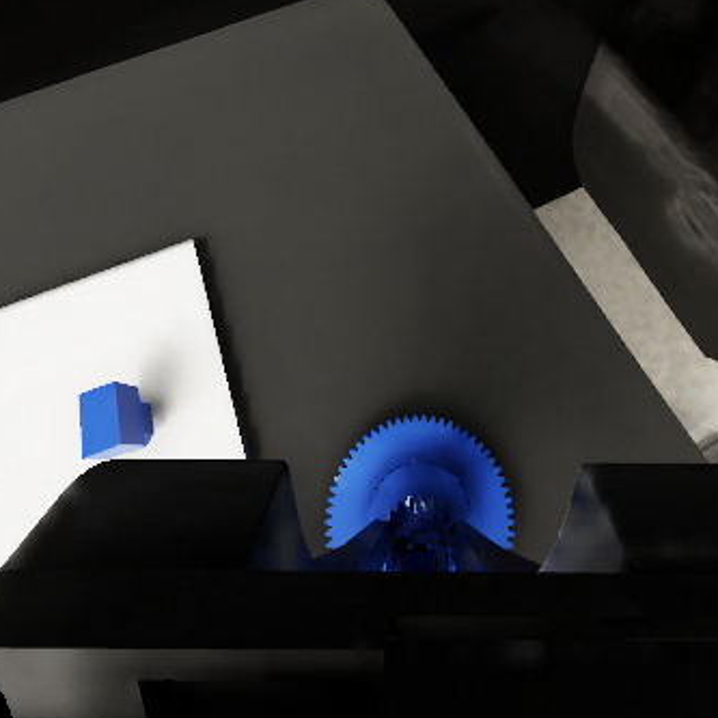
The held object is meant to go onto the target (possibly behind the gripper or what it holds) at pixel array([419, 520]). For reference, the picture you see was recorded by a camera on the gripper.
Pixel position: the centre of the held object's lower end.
(418, 536)
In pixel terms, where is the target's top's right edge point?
(473, 520)
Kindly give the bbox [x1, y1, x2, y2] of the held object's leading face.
[381, 494, 455, 579]
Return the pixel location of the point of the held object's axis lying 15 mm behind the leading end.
(419, 555)
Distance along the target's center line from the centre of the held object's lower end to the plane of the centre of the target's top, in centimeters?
Can't tell exactly from nearly end-on: probably 0.00 to 0.80 cm. A look from the side would settle it.
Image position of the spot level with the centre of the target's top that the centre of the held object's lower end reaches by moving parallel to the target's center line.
(418, 534)
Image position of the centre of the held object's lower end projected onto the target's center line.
(419, 521)
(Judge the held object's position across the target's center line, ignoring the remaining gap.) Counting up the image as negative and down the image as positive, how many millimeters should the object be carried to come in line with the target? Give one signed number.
-3.7 mm
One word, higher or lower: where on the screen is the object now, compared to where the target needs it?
lower
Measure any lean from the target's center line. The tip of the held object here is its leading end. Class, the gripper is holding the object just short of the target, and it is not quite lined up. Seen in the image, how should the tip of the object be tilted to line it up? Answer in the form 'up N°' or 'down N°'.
down 10°
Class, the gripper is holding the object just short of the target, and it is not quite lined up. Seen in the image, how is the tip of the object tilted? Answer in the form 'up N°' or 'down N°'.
up 10°
